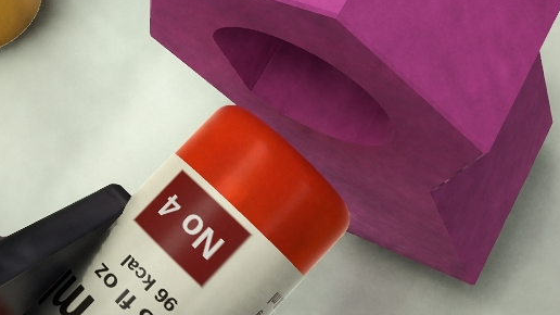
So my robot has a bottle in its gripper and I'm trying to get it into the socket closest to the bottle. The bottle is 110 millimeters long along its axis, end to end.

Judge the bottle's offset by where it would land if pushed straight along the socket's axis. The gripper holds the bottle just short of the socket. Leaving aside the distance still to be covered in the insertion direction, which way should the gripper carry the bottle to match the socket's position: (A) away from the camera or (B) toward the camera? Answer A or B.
B
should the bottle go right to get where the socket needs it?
no
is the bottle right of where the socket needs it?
yes
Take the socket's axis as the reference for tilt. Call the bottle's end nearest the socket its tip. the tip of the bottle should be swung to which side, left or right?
left
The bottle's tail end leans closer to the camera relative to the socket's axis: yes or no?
no
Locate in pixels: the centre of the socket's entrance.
(300, 88)
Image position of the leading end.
(293, 156)
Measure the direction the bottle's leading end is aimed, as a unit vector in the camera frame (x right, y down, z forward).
[0.68, -0.72, 0.15]
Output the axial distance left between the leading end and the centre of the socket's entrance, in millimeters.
9.3 mm
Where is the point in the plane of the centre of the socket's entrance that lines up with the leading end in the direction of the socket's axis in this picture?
(317, 115)
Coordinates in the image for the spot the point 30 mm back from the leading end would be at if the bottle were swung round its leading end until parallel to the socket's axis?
(211, 300)
